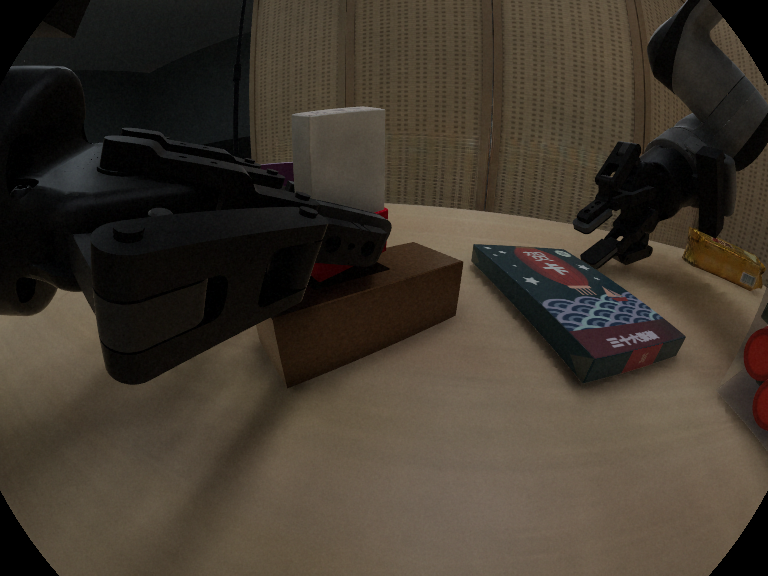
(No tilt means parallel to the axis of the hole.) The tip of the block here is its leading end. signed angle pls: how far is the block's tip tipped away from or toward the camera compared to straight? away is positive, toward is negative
+14°
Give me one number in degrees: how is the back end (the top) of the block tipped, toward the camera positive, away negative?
+14°
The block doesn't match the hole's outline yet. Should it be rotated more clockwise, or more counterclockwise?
It should be rotated more clockwise.
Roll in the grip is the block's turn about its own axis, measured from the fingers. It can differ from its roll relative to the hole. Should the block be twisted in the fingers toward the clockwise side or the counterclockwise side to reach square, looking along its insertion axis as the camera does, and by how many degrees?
the clockwise side, 7 degrees
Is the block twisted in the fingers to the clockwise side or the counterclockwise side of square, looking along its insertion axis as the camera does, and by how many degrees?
the counterclockwise side, 7 degrees
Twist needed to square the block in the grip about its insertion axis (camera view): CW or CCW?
CW
